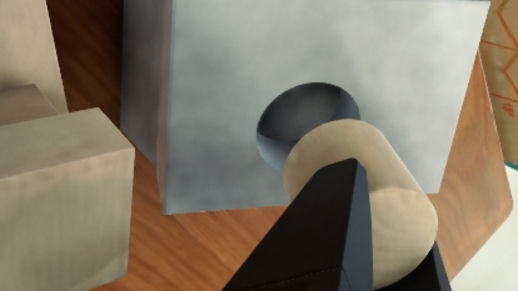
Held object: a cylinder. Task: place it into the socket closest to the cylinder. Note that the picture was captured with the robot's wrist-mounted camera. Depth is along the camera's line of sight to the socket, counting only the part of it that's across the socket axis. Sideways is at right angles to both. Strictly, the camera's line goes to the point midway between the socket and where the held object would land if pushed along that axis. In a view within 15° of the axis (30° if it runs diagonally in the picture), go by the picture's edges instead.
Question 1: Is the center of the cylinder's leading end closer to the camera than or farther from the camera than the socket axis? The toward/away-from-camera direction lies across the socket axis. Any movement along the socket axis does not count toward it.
farther

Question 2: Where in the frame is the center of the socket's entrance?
(309, 129)

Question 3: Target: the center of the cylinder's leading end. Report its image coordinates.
(336, 166)

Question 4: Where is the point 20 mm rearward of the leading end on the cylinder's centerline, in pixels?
(364, 214)

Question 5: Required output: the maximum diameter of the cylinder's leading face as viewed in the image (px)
112

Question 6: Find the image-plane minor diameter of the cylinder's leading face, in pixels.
86

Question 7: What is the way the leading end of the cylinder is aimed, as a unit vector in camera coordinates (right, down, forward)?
[-0.34, -0.47, 0.81]

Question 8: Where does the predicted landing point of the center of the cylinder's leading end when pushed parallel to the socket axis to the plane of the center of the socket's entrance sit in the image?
(317, 130)

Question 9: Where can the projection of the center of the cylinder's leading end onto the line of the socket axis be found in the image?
(328, 165)

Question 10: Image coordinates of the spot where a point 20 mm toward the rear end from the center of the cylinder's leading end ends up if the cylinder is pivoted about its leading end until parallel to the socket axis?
(363, 214)
